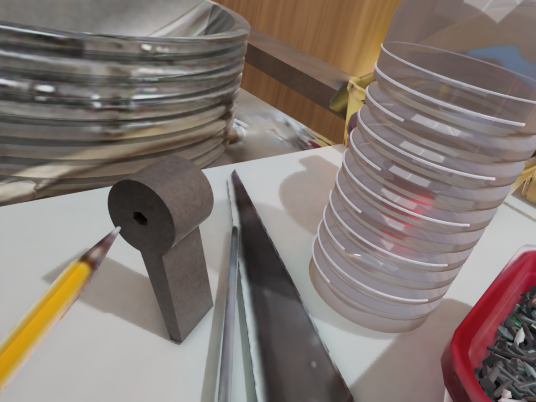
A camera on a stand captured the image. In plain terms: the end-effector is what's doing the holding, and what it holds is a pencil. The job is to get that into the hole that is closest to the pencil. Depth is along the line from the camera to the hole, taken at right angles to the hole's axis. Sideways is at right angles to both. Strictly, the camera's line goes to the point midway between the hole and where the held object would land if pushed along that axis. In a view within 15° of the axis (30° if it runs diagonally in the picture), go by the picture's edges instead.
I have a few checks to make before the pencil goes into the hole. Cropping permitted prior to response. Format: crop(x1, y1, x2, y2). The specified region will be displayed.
crop(50, 170, 170, 290)
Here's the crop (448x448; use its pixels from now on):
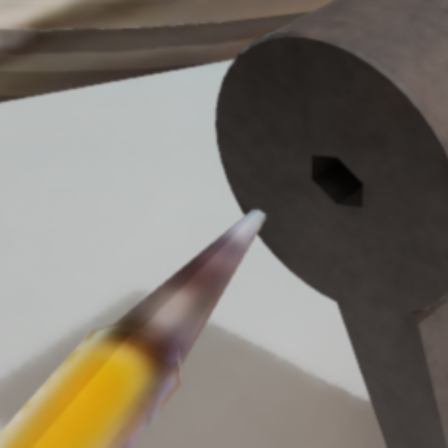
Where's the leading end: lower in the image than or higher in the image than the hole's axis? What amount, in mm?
Higher, 1.9 mm
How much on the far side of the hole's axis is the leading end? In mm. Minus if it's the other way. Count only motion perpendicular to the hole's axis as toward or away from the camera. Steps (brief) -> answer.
Leading end at (259, 214), hole at (337, 181)
Gap along the axis ≈ 10.7 mm
Pushed straight in, it lands at (320, 174)
Its miss has a component of 9.7 px away from the camera
Scale that way ≈ 5.24 px/mm
Offset = 9.7 / 5.24 = 1.9 mm
Final answer: 1.9
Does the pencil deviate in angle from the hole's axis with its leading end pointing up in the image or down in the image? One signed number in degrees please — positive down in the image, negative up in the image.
-14
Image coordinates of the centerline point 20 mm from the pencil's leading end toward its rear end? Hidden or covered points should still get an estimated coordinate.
(159, 331)
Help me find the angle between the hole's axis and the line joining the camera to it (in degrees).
51°
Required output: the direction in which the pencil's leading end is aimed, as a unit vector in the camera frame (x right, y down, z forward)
[0.26, -0.59, 0.76]
